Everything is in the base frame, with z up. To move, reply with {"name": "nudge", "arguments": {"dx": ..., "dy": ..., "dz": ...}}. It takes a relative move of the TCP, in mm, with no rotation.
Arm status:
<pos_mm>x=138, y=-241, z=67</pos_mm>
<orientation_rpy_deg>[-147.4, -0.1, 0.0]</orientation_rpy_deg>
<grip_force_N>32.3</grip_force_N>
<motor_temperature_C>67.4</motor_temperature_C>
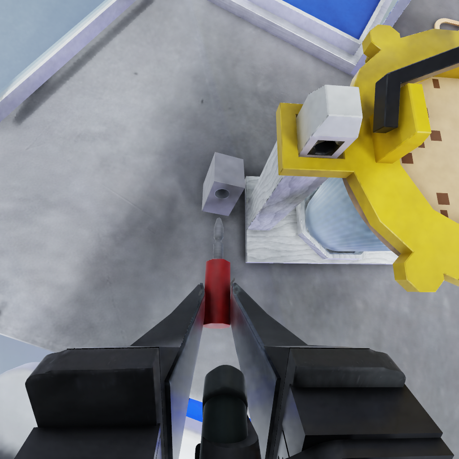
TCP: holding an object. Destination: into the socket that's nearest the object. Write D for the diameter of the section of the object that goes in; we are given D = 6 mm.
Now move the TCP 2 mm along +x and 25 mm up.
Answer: {"name": "nudge", "arguments": {"dx": 2, "dy": 0, "dz": 25}}
